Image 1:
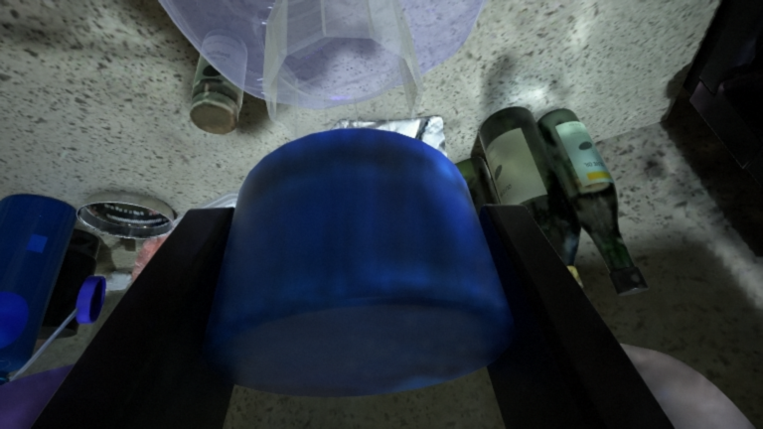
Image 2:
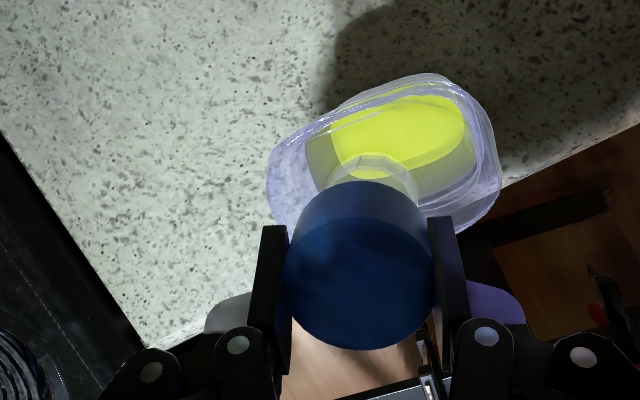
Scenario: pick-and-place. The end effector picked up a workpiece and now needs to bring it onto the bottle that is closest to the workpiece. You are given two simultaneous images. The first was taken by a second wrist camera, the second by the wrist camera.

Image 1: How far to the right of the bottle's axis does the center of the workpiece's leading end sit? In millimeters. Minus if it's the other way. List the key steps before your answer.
Leading end at [356, 216], bottle at [345, 104]
Gap along the axis ≈ 29.5 mm
Pushed straight on, it lands at [345, 103]
Its miss has a component of 0.1 px to the left
Scale that way ≈ 4.37 px/mm
Offset = 0.1 / 4.37 = 0.0 mm
Answer: 0.0
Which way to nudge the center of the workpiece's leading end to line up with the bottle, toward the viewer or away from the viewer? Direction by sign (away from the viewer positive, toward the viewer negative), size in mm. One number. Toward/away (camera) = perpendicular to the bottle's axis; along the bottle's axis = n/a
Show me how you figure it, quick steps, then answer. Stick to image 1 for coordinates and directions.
Image 1: leading end at [356, 216], bottle at [345, 104]
Image 2: leading end at [361, 241], bottle at [367, 214]
Let g be the gap along the axis, d the offset away from image 1's camera, and s the offset to the right in image 1
s ≈ 0.0 mm
In image 1 it looks 20.1 mm out along the axis: 0.69 g + 0.73 d = 20.1
In image 2 it looks 8.6 mm out along the axis: 0.28 g - 0.91 d + 0.29 s = 8.6
Solving: g = 29.5 mm, d = -0.4 mm
Answer: 0.4
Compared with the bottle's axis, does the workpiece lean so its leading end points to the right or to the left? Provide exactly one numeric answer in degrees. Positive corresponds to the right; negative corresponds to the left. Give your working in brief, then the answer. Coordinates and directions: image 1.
Leading end at [356, 216]
20 mm back along its center line: [361, 319]
If it were straight, that would be at [367, 325]
The difference has a component of 4.6 px to the left
At about 6.45 px/mm, that's 4.6 / 6.45 = 0.7 mm
Its tail end leans asin(0.7 / 20) = 2° that way, so its leading end points to the right
Answer: 2
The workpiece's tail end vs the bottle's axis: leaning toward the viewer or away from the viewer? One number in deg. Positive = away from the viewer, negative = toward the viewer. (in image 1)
-10
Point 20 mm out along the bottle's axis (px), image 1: [352, 175]
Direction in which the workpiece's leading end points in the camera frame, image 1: [-0.08, -0.78, 0.62]
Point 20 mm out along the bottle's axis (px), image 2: [363, 231]
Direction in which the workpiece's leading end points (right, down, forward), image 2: [0.09, -0.42, 0.90]
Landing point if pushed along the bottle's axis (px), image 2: [367, 215]
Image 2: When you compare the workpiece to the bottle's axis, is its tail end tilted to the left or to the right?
Right
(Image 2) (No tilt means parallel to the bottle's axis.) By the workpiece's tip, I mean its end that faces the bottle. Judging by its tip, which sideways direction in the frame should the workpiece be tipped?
Right
